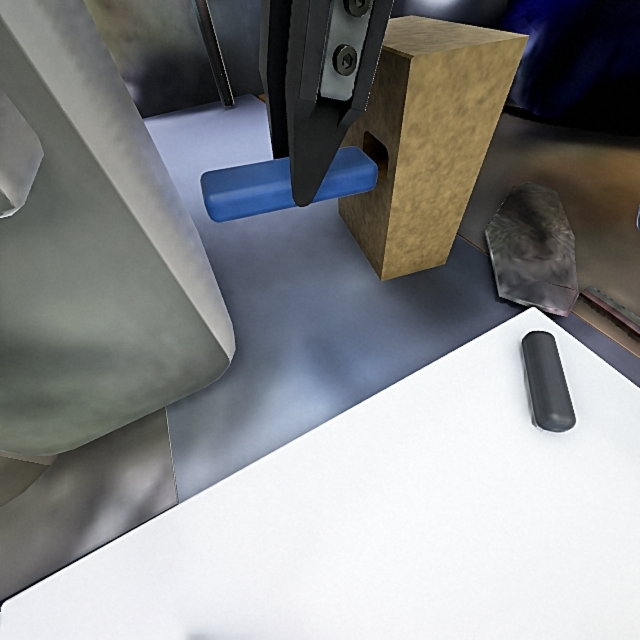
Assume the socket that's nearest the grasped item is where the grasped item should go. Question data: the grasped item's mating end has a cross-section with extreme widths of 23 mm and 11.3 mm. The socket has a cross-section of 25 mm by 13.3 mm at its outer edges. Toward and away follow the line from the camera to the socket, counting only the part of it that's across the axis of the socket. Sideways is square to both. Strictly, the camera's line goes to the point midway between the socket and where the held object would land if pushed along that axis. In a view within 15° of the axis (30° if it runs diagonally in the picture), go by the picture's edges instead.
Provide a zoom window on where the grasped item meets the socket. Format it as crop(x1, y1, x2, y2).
crop(140, 30, 390, 280)
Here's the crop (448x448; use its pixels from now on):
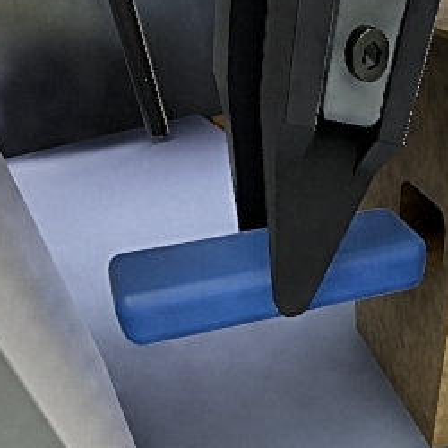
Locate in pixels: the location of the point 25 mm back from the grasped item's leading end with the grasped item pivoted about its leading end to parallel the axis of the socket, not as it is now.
(307, 267)
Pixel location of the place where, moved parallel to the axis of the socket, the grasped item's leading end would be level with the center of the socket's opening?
(415, 243)
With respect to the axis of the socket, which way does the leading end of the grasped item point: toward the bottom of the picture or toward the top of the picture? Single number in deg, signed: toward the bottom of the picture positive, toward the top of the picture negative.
1
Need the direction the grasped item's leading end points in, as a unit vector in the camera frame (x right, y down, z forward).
[0.94, -0.29, 0.20]
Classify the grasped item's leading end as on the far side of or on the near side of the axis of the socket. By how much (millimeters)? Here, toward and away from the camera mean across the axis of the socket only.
3.7 mm to the far side
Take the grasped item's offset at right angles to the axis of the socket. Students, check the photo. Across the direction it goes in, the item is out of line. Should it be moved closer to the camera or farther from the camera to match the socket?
Closer
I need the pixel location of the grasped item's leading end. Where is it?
(409, 245)
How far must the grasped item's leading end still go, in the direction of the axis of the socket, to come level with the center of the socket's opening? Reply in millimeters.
1.6 mm
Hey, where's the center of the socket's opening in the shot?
(420, 226)
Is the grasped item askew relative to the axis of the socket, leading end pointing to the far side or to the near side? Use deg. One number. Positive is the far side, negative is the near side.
5
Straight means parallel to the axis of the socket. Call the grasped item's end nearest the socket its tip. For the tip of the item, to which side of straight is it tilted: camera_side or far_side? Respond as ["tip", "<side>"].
["tip", "far_side"]
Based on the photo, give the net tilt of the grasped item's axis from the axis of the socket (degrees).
5
